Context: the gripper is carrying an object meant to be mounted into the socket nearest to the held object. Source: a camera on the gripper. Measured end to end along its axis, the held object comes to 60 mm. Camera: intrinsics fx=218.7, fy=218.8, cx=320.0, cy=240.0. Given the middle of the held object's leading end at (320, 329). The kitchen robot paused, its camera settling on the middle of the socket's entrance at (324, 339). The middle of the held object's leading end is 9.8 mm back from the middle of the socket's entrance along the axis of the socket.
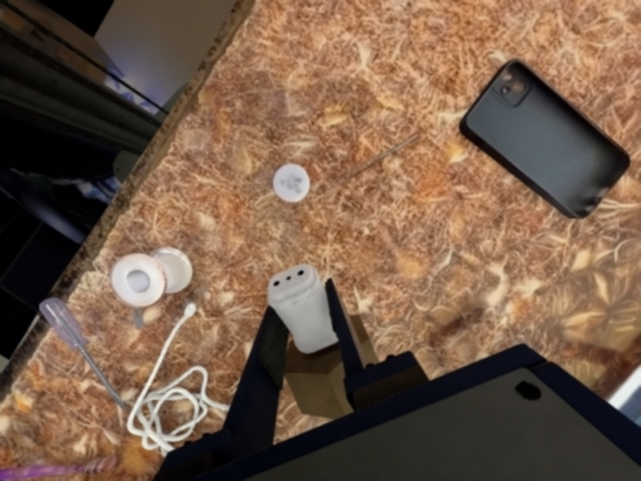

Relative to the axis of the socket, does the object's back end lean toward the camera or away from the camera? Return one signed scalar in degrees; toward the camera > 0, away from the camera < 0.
24

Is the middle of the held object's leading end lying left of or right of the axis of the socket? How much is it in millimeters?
Right, 0.1 mm

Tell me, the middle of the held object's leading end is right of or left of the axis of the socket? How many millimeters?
Right, 0.1 mm

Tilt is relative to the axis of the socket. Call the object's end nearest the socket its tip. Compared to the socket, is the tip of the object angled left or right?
Right.

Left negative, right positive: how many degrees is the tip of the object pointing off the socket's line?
6°

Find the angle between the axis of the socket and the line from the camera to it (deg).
61 degrees

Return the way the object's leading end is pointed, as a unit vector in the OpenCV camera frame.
[0.36, 0.79, 0.50]

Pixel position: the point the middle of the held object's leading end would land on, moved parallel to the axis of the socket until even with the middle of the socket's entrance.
(324, 339)

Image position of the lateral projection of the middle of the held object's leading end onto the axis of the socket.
(320, 329)
